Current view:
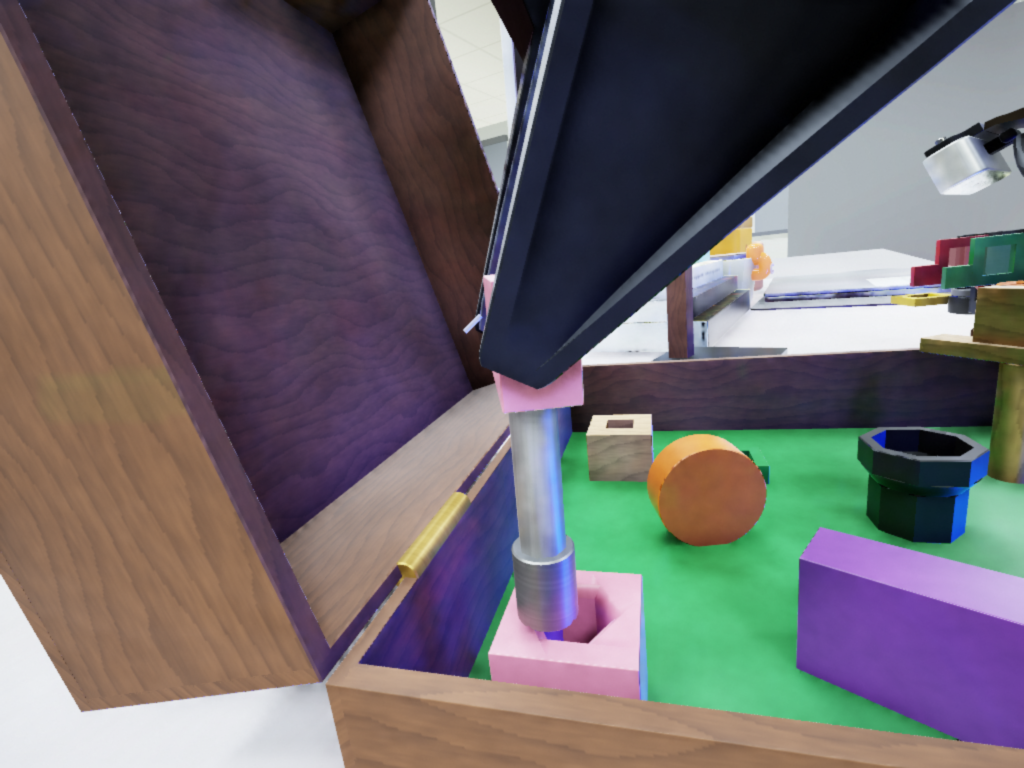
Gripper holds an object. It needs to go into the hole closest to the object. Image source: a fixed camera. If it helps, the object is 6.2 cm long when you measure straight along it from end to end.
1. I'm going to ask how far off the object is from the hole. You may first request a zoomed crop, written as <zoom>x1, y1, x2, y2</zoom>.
<zoom>350, 388, 730, 768</zoom>
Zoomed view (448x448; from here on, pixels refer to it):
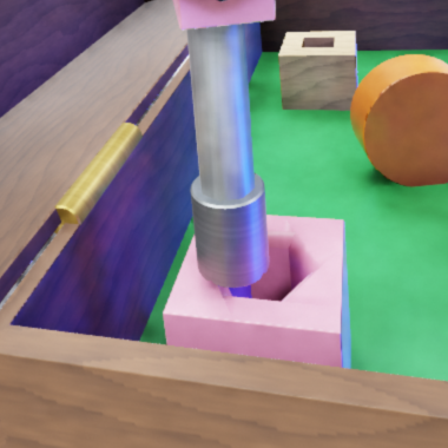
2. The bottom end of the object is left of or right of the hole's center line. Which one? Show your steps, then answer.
Lower end at (233, 263), hole at (261, 261)
Gap along the axis ≈ 2.0 mm
Pushed straight in, it lands at (234, 274)
Its miss has a component of 28.1 px left
Scale that way ≈ 6.19 px/mm
Offset = 28.1 / 6.19 = 4.5 mm
=> Left
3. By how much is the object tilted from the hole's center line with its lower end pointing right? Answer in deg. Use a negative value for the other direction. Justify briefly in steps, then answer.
Lower end at (233, 263)
30 mm back along its center line: (219, 88)
If it were straight, that would be at (214, 87)
The difference has a component of 4.9 px right
At about 6.8 px/mm, that's 4.9 / 6.8 = 0.7 mm
Its back end leans asin(0.7 / 30) = 1° that way, so its lower end points left
=> -1
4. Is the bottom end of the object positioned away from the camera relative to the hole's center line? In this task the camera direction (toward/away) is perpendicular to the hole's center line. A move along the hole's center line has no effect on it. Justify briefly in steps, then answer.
Lower end at (233, 263), hole at (261, 261)
Gap along the axis ≈ 2.0 mm
Pushed straight in, it lands at (234, 274)
Its miss has a component of 10.4 px toward the camera
Scale that way ≈ 4.24 px/mm
Offset = 10.4 / 4.24 = 2.5 mm
=> No
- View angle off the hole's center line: 52 deg
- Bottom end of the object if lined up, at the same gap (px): (260, 251)
